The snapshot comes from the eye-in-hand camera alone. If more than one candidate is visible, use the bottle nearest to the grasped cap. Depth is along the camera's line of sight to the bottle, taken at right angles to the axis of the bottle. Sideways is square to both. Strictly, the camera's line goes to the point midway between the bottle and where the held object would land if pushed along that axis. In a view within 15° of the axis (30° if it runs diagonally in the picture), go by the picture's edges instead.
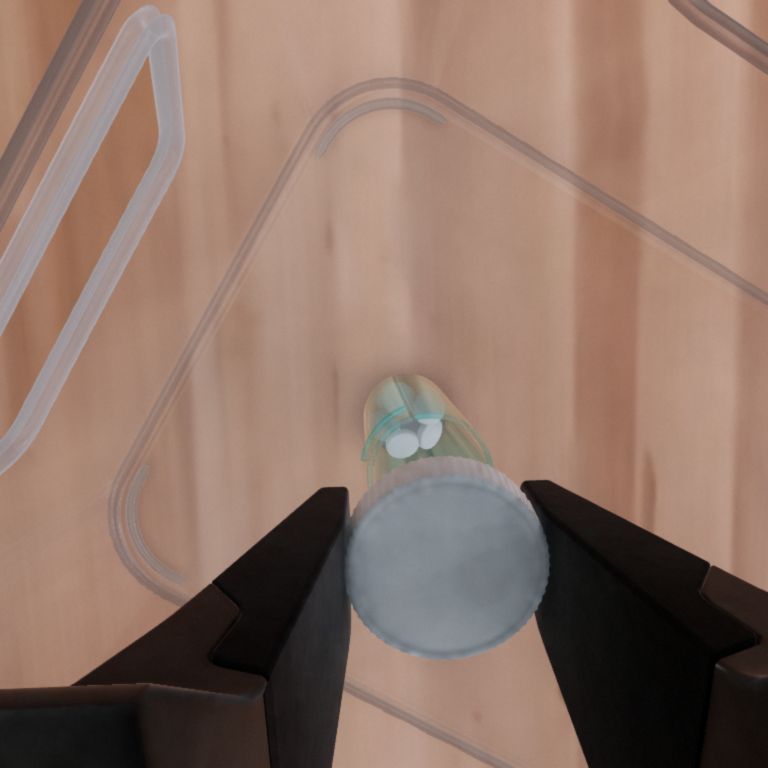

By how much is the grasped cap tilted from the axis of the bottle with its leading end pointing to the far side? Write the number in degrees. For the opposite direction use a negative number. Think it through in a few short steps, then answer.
If it were straight, the grasped cap would be seen about 22° from end-on
It's seen about 28° from end-on
Its tail end leans 28 - 22 = 6° to the far side, so its leading end points to the near side
Final answer: -6

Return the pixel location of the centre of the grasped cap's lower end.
(442, 546)

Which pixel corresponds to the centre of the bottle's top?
(430, 476)

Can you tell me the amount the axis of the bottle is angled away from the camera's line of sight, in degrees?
16°

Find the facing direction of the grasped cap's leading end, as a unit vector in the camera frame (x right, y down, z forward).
[-0.02, -0.26, 0.97]

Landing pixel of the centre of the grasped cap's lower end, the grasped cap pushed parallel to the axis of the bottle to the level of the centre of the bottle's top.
(420, 481)

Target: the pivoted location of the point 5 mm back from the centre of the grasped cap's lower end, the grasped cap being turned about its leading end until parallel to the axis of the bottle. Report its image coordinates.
(446, 560)
